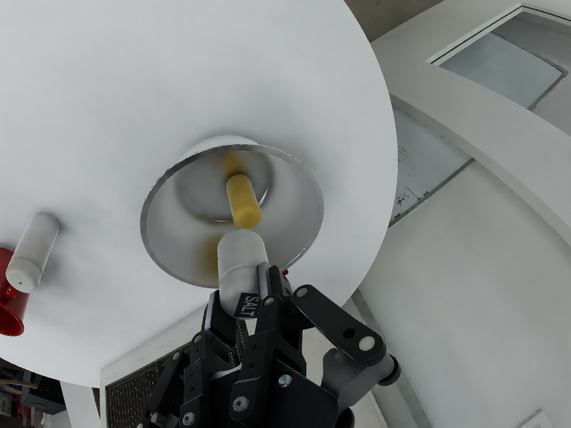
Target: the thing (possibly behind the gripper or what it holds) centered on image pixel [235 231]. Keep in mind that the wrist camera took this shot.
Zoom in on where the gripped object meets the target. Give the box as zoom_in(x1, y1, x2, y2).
zoom_in(100, 70, 380, 350)
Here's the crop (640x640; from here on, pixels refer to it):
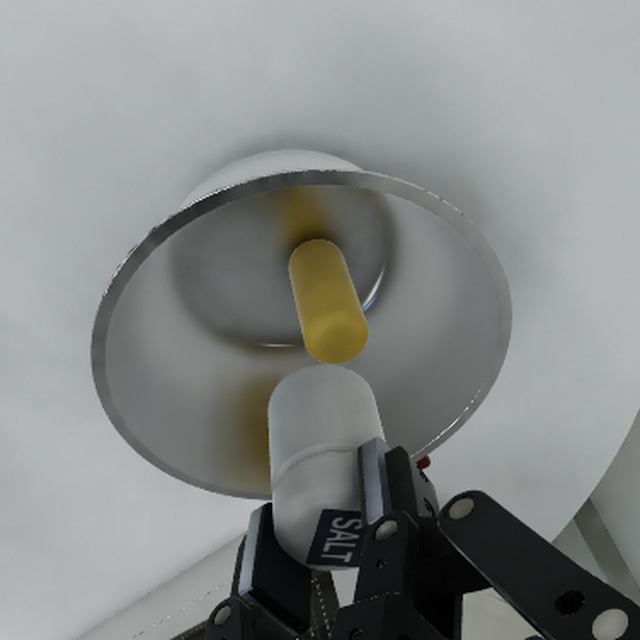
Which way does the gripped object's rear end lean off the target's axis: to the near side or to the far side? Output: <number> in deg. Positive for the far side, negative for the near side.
-6.9
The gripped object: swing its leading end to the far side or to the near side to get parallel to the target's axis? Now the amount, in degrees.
Near side, 6.9°
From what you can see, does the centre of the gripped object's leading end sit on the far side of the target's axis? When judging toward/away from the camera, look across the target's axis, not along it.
Yes
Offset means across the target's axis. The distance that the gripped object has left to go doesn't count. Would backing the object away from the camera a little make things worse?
Yes
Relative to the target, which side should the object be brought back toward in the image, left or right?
Left
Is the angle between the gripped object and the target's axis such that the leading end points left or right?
Right
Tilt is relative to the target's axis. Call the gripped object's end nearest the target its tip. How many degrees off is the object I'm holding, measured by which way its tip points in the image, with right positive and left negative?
3.7°
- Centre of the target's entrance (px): (308, 369)
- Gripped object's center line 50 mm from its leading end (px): (337, 512)
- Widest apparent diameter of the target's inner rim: 396 px
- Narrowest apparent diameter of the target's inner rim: 302 px
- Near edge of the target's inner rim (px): (270, 190)
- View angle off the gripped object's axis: 39.3°
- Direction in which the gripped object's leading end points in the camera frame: [-0.21, -0.53, 0.82]
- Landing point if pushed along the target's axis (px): (315, 382)
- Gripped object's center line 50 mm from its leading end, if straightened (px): (351, 522)
